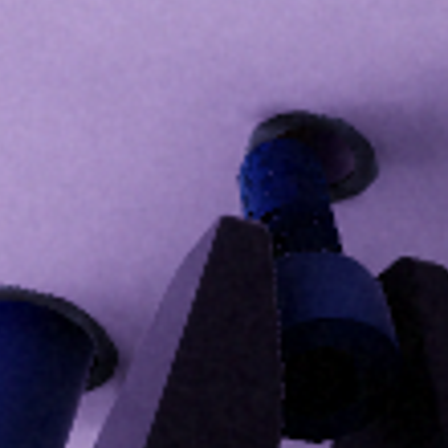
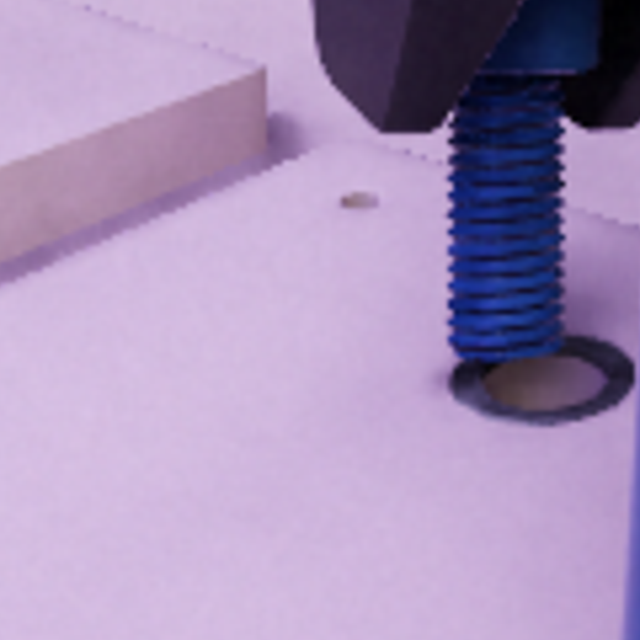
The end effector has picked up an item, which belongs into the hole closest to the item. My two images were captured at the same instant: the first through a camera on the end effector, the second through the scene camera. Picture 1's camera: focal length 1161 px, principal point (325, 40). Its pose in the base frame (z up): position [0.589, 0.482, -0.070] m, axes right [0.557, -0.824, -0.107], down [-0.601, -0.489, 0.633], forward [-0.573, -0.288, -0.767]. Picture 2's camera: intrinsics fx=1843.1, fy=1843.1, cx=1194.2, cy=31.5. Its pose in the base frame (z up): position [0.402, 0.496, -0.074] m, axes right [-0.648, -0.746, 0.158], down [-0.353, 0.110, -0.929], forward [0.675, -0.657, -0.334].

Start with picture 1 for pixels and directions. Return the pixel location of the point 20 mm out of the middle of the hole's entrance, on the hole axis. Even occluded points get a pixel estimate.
(283, 326)
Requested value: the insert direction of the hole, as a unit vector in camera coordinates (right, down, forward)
[0.11, -0.63, 0.77]
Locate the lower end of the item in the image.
(279, 170)
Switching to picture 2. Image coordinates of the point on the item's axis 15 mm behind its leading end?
(506, 140)
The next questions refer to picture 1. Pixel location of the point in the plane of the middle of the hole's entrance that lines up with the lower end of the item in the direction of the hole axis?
(284, 145)
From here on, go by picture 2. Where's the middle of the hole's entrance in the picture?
(545, 377)
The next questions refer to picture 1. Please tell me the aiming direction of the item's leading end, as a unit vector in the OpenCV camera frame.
[-0.15, -0.46, 0.88]
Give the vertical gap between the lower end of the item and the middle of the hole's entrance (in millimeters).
3 mm
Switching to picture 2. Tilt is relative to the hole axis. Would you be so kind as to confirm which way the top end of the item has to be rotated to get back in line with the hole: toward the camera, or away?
Toward
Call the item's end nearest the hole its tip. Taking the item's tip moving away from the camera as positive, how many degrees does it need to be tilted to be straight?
18.6°
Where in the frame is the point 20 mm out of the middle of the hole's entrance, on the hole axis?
(556, 130)
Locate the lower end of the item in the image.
(505, 347)
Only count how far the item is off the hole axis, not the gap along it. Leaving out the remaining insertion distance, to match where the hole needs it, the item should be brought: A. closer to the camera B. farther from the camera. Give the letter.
B
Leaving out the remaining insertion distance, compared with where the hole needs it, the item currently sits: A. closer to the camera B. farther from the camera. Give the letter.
A
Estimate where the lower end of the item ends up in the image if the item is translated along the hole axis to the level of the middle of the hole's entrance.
(504, 387)
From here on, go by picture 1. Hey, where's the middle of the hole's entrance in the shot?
(310, 159)
